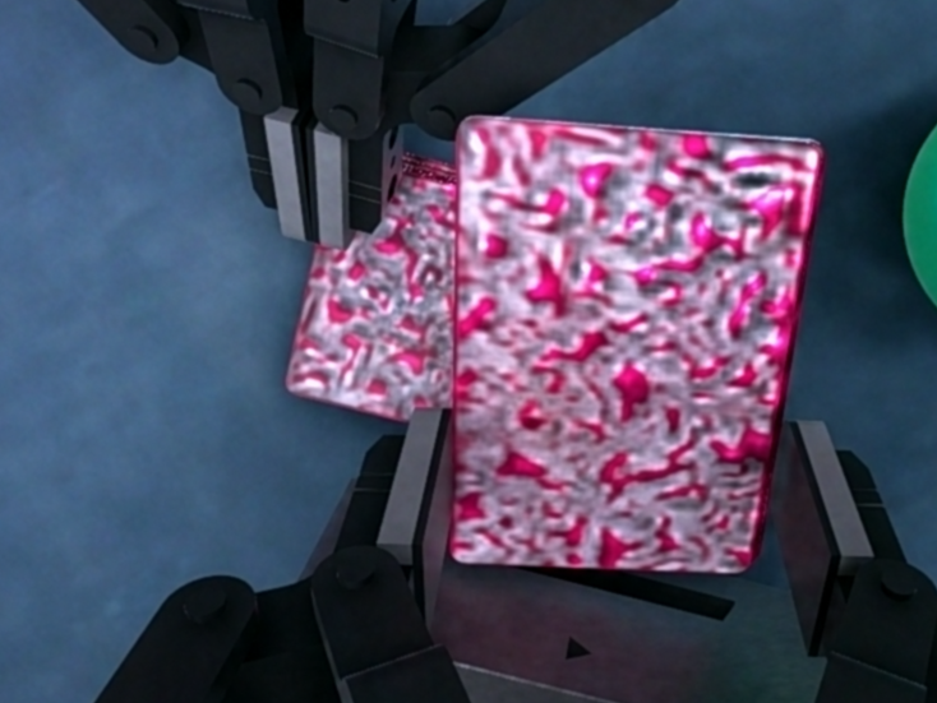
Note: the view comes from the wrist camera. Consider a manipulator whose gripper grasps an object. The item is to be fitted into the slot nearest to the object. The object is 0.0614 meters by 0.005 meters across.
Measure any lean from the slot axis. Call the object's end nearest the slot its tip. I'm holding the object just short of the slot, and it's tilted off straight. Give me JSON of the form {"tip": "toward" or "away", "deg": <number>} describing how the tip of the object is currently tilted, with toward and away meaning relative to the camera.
{"tip": "toward", "deg": 3}
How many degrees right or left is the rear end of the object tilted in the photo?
11° left.
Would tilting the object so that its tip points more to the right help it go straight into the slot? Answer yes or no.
no
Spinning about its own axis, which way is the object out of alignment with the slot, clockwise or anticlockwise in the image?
It's out anticlockwise.
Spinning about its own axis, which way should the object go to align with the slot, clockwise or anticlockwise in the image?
It should go clockwise.
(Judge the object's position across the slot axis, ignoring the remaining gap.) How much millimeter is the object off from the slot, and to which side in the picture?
3.3 mm to the right
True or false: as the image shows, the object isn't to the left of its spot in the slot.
True
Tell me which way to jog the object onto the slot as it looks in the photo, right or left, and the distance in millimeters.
Left, 3.3 millimeters
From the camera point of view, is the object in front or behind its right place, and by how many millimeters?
In front, 1.7 mm
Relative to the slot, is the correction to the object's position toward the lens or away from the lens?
Away from the lens
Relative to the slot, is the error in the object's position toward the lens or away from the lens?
Toward the lens
